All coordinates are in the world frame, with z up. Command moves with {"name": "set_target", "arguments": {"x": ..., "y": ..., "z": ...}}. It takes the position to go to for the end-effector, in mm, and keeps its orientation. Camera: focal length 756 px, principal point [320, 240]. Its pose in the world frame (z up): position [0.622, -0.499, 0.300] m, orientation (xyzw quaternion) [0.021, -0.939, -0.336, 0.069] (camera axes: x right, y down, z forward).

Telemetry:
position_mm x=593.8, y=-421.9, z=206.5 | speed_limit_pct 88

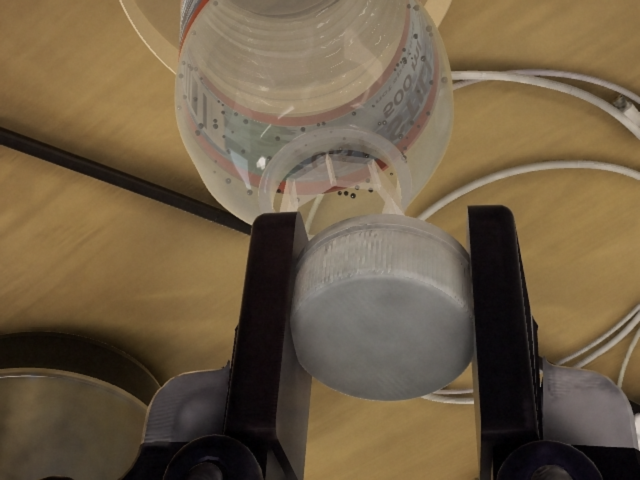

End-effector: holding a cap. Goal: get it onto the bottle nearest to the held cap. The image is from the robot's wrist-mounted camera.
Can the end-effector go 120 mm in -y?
{"name": "set_target", "arguments": {"x": 593.8, "y": -541.9, "z": 206.5}}
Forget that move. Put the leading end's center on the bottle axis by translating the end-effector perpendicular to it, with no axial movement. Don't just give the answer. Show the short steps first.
Now at x=593.8, y=-421.9, z=206.5
Move by x=2.0, y=8.5, z=0.0
x: 593.8 + 2.0 = 595.8
y: -421.9 + 8.5 = -413.4
z: 206.5 + 0.0 = 206.5
Final answer: {"name": "set_target", "arguments": {"x": 595.8, "y": -413.4, "z": 206.5}}
